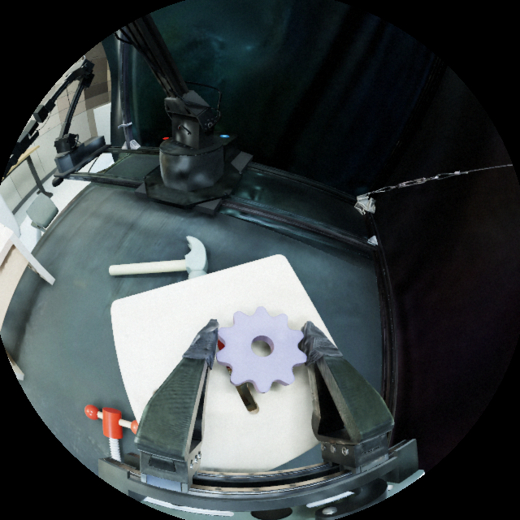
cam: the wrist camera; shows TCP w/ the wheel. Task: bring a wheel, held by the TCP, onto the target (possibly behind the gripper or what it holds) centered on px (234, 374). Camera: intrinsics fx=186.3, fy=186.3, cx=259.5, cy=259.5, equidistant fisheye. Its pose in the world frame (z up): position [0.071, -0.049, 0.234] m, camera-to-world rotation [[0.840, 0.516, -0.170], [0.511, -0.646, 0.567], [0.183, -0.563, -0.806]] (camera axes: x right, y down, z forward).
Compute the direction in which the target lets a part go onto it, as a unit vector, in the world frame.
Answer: [0.00, 0.00, -1.00]

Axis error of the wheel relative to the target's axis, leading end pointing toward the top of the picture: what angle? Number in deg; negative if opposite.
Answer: -10

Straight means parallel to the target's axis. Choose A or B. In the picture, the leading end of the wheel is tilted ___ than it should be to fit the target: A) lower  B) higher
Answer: A

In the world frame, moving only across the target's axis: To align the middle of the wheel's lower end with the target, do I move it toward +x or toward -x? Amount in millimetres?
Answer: 4.4 mm -x

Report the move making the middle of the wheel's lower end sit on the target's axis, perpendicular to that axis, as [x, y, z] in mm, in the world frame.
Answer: [-4.4, -20.6, 0.0]

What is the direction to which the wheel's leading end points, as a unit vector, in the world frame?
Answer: [0.12, -0.14, -0.98]

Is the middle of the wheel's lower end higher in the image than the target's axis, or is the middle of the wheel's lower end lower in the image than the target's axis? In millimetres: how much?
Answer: 15.3 mm higher

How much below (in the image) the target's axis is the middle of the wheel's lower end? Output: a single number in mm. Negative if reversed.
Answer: -15.3

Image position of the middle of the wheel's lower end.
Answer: (260, 350)

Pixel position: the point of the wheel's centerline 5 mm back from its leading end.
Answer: (261, 348)

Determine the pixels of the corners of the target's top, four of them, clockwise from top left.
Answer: (109, 300), (283, 252), (367, 405), (178, 495)

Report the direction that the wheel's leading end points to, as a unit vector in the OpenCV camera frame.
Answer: [-0.15, 0.71, 0.69]

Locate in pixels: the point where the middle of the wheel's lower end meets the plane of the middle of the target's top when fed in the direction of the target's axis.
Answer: (257, 352)
